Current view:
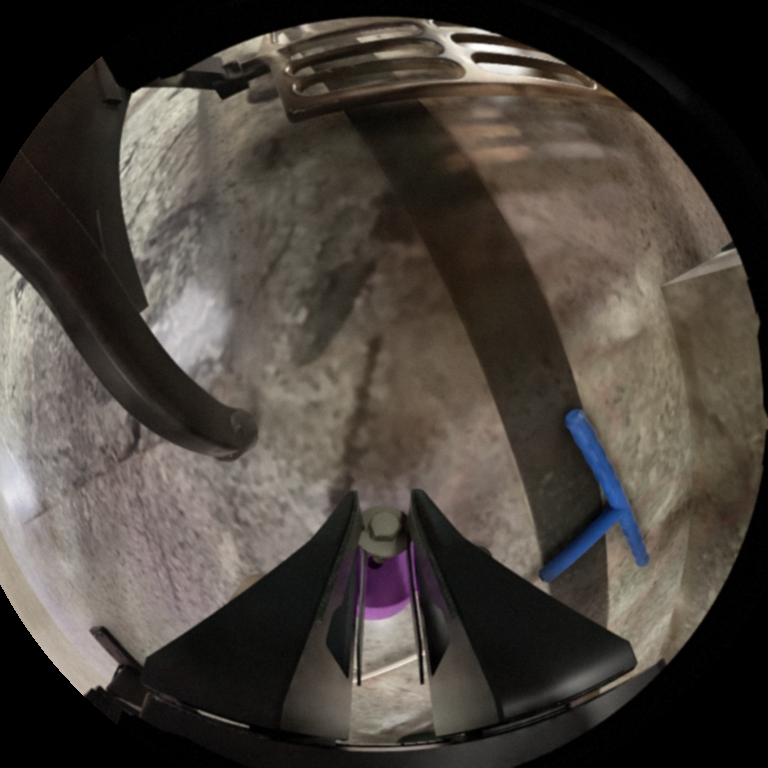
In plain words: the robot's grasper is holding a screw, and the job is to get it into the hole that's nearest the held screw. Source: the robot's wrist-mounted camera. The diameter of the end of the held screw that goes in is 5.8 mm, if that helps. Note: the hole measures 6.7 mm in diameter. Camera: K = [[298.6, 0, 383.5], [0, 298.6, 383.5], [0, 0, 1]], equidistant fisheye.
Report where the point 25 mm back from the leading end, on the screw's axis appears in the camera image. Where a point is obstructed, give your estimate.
(384,526)
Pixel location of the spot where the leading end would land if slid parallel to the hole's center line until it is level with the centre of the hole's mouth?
(378,566)
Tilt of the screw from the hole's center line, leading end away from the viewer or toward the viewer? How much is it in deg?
toward, 1°
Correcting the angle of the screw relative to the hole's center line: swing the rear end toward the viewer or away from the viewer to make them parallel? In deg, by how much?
toward, 1°
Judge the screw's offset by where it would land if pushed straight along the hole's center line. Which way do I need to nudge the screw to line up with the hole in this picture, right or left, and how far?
Left, 1.6 mm
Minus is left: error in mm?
1.6 mm
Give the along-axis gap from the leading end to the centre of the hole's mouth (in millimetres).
10.3 mm
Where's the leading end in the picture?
(379,557)
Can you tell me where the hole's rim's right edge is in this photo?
(383,563)
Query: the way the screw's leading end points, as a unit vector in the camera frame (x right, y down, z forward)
[-0.07, 0.84, 0.54]
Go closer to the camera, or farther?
Farther.
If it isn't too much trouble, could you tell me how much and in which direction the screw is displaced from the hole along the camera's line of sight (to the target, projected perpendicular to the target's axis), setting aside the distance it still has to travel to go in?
1.8 mm toward the camera
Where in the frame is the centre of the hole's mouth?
(374,562)
